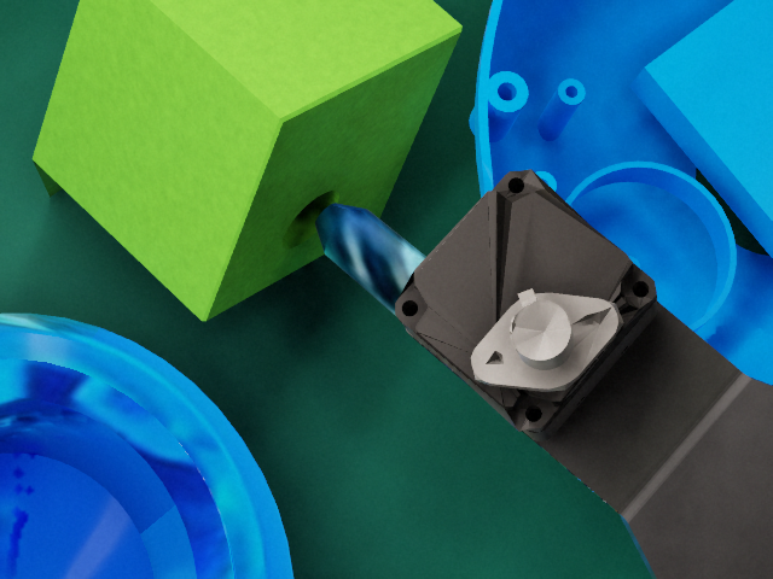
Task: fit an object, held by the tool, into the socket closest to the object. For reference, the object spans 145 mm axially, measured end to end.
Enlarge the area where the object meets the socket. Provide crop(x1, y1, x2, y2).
crop(230, 150, 410, 330)
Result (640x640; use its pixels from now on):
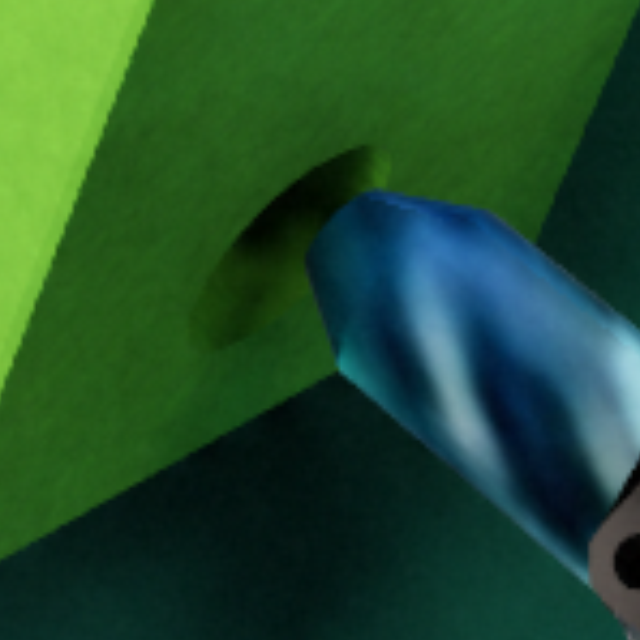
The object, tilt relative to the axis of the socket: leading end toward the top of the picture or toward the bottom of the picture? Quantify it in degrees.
Down, 2.3 degrees
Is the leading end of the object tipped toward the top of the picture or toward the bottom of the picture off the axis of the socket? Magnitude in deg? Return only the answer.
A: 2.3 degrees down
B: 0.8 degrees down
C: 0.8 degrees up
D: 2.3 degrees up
A
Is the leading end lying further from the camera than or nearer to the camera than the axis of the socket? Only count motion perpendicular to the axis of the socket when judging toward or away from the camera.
Nearer
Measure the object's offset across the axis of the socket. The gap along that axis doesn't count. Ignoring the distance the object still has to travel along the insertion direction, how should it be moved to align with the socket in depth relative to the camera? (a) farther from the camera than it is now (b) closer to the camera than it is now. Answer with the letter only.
a
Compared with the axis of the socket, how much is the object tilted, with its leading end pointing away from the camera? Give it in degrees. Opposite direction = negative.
5.6
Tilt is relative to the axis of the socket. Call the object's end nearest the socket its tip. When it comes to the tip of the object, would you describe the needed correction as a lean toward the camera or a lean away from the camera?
Toward
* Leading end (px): (343, 229)
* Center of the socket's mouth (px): (289, 248)
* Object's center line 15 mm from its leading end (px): (535, 390)
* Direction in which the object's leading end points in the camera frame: [-0.70, -0.59, 0.41]
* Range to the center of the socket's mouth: 52.6 cm
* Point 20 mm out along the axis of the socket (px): (543, 481)
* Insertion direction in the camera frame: [-0.70, -0.64, 0.32]
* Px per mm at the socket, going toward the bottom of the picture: 18.2
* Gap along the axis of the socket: 3 mm
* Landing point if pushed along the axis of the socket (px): (309, 199)
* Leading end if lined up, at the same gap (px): (321, 278)
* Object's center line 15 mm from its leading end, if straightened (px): (535, 405)
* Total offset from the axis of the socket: 4 mm
